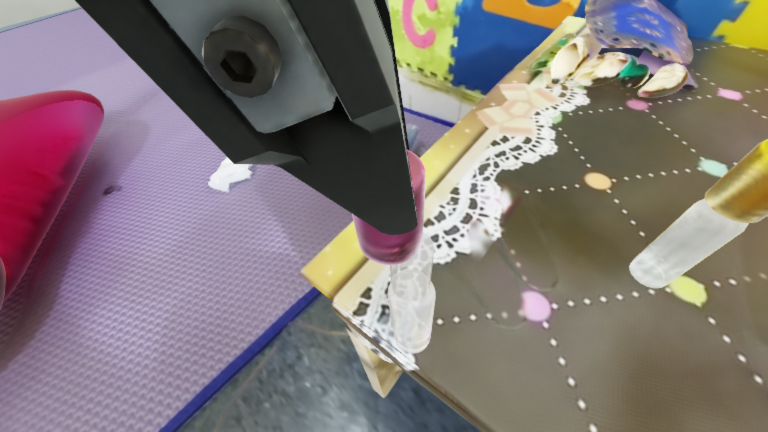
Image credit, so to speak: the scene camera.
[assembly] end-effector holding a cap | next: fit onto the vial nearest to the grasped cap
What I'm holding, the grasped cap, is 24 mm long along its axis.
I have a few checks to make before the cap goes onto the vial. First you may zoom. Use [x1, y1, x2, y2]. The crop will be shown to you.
[320, 180, 450, 310]
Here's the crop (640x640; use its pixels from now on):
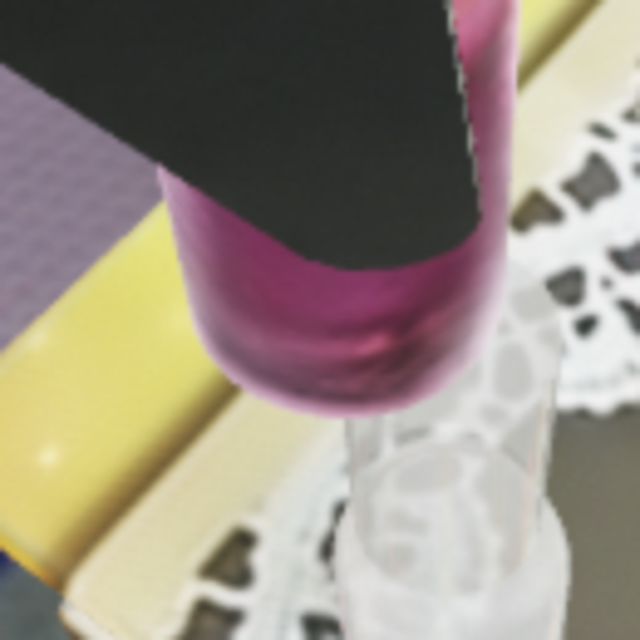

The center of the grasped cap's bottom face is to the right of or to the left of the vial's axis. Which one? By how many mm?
Left, 5 mm

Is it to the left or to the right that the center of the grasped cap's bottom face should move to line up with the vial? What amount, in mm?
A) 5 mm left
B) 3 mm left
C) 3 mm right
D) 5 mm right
D

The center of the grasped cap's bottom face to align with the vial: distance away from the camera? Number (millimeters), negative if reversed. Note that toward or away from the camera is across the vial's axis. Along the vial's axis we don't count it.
0

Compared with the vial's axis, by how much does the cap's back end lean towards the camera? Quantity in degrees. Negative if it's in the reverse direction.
-1.6

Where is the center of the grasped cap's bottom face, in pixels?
[345, 282]

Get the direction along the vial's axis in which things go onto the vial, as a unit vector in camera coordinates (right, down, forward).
[0.06, 0.62, 0.78]

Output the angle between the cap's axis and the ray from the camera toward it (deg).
36.3 degrees

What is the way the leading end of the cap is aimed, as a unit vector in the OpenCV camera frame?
[0.06, 0.65, 0.76]

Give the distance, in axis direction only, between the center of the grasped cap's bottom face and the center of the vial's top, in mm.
4 mm

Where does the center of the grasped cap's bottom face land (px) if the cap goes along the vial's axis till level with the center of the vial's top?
[349, 328]
